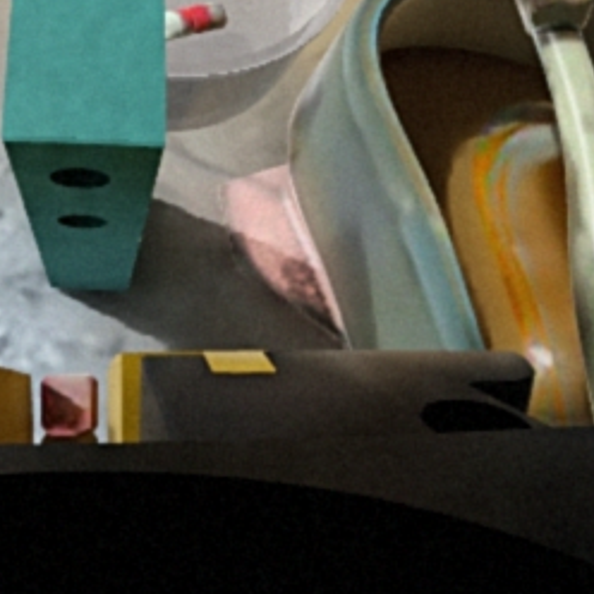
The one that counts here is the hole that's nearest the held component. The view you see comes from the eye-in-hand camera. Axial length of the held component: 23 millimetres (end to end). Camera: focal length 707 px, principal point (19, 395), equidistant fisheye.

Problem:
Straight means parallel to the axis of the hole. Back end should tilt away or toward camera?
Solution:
toward

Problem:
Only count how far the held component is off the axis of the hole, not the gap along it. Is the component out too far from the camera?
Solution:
Yes

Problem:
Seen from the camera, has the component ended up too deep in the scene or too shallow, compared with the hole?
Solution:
Too deep

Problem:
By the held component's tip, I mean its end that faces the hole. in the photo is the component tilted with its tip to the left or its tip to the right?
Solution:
left

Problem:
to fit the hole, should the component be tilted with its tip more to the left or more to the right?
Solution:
right

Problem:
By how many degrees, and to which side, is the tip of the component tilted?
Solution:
4° to the left
